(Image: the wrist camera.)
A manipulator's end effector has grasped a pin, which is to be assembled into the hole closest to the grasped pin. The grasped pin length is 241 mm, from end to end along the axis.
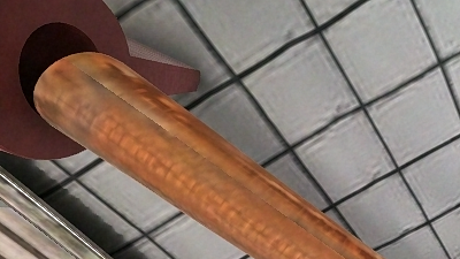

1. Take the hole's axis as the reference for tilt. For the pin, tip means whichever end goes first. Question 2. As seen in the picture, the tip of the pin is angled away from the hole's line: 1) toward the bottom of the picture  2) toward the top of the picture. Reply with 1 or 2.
2
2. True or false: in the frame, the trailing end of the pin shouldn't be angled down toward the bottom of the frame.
True
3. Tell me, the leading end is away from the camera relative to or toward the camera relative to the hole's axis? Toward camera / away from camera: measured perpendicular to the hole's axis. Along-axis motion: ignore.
toward
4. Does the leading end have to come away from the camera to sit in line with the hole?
yes
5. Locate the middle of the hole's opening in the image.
(66, 77)
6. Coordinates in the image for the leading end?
(82, 89)
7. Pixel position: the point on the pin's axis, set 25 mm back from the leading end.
(174, 153)
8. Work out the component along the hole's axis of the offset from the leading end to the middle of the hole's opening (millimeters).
6.0
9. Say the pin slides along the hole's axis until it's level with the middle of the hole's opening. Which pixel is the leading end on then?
(52, 77)
